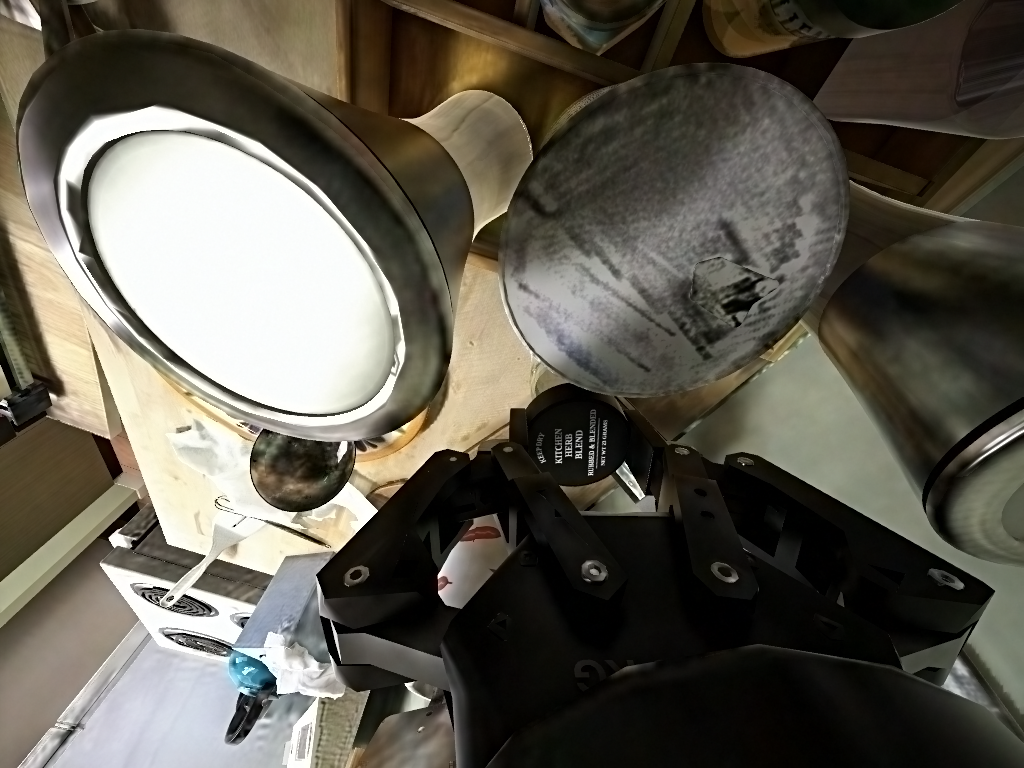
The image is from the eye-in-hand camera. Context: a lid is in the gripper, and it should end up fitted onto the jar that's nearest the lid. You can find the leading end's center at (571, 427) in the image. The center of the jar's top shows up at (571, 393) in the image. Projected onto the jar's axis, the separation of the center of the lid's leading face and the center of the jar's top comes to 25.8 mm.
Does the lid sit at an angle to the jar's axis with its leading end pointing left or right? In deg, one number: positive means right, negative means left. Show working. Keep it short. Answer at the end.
Leading end at (571, 427)
10 mm back along its center line: (575, 440)
If it were straight, that would be at (572, 443)
The difference has a component of 3.1 px right
At about 2.25 px/mm, that's 3.1 / 2.25 = 1.4 mm
Its back end leans asin(1.4 / 10) = 8° that way, so its leading end points left
=> -8
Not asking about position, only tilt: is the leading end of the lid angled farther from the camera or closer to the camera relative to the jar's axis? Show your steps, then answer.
If it were straight, the lid would be seen about 45° from end-on
It's seen about 35° from end-on
Its back end leans 45 - 35 = 10° closer to the camera, so its leading end points farther from the camera
=> Farther
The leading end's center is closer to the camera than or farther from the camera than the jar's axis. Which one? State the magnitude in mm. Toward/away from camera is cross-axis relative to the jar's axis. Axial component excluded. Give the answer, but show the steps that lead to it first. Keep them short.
Leading end at (571, 427), jar at (571, 393)
Gap along the axis ≈ 25.8 mm
Pushed straight on, it lands at (571, 392)
Its miss has a component of 0.3 px closer to the camera
Scale that way ≈ 1.44 px/mm
Offset = 0.3 / 1.44 = 0.2 mm
=> Closer, 0.2 mm
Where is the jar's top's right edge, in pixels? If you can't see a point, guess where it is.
(614, 392)
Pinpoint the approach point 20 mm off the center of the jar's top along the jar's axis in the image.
(572, 419)
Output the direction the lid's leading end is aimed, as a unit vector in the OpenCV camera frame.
[0.00, -0.46, 0.89]
